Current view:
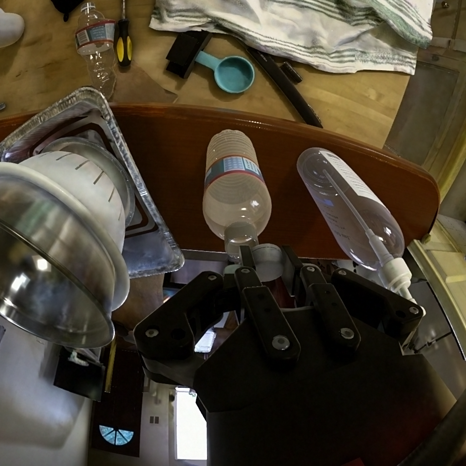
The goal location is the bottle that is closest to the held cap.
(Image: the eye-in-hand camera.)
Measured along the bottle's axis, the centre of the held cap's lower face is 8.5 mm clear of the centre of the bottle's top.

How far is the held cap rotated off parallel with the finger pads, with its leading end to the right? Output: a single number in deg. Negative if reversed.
-1
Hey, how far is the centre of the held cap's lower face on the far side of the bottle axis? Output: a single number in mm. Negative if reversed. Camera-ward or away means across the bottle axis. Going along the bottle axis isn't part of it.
3.2
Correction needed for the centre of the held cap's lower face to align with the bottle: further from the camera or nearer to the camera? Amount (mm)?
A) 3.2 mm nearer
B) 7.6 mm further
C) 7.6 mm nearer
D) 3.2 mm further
A
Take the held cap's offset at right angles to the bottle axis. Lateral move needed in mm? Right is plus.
-15.3 mm
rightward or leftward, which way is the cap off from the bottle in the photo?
rightward
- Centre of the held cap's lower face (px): [263, 255]
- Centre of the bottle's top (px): [241, 247]
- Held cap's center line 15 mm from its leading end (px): [267, 271]
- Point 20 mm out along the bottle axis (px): [244, 268]
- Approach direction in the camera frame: [-0.06, -0.68, 0.74]
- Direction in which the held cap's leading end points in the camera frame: [-0.06, -0.68, 0.73]
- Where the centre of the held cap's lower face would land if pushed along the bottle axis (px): [262, 247]
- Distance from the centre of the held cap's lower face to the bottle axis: 15.6 mm
